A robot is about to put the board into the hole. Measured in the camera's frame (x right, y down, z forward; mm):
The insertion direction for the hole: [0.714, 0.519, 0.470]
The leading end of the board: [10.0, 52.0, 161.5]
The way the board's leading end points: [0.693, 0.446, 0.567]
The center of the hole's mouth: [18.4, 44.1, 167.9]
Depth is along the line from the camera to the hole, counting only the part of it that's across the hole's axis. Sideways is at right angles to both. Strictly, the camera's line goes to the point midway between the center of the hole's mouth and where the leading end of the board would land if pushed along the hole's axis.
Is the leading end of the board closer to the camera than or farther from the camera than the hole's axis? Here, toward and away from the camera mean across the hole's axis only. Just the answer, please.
closer
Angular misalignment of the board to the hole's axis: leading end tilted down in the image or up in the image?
up
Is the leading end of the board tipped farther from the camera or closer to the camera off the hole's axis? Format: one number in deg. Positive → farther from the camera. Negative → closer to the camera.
6
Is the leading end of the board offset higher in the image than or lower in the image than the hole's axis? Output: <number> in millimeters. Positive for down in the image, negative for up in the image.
12
